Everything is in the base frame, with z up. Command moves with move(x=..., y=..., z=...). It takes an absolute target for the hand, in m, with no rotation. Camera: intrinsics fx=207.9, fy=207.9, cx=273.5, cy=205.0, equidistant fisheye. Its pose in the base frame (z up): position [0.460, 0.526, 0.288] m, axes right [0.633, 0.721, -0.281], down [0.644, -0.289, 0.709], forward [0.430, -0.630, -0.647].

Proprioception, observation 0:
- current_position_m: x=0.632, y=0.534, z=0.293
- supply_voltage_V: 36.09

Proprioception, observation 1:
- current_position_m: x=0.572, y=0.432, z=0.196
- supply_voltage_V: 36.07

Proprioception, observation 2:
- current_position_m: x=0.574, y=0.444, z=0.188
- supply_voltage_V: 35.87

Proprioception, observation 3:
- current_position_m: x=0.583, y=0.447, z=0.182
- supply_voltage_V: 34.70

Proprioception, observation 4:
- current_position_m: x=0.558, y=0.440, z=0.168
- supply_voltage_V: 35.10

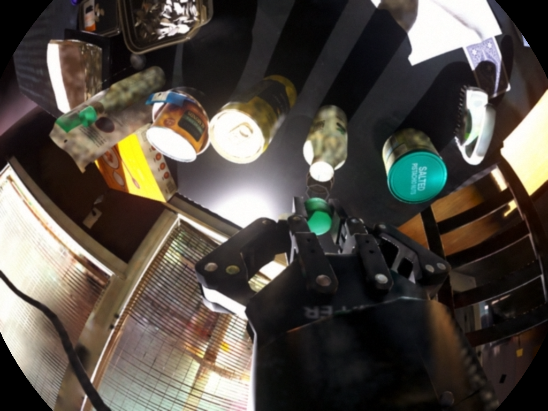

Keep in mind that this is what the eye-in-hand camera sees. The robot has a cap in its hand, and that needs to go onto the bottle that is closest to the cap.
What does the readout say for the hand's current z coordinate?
0.168 m
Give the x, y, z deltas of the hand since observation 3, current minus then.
x=-0.025, y=-0.007, z=-0.014
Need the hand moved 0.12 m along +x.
move(x=0.678, y=0.440, z=0.168)
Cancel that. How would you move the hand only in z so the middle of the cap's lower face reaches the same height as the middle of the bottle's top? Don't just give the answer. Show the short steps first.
Now at x=0.558, y=0.440, z=0.168
Move by x=0.000, y=0.000, z=-0.010
x: 0.558 + 0.000 = 0.558
y: 0.440 + 0.000 = 0.440
z: 0.168 - 0.010 = 0.158
=> move(x=0.558, y=0.440, z=0.158)
